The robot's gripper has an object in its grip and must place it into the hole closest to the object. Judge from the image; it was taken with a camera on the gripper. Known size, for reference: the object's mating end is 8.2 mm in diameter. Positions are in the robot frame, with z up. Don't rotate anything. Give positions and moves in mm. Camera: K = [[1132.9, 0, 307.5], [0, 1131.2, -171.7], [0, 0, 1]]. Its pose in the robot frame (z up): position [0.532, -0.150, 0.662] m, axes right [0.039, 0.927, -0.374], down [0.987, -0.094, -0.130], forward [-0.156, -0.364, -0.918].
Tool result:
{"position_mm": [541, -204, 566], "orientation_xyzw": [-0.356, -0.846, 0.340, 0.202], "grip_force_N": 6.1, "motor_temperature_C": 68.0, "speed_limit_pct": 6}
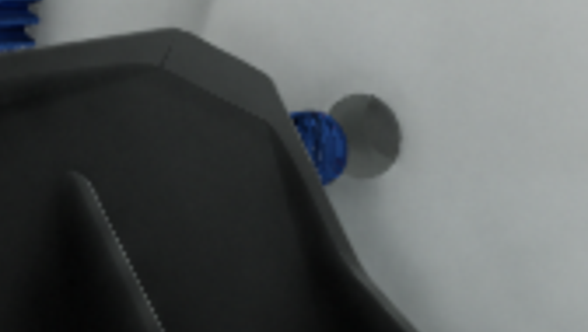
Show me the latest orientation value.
[-0.356, -0.846, 0.340, 0.202]
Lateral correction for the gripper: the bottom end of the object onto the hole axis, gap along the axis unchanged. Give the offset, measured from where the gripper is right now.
[-1, 4, 0]
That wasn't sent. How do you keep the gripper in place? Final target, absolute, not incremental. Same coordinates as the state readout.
[541, -204, 566]
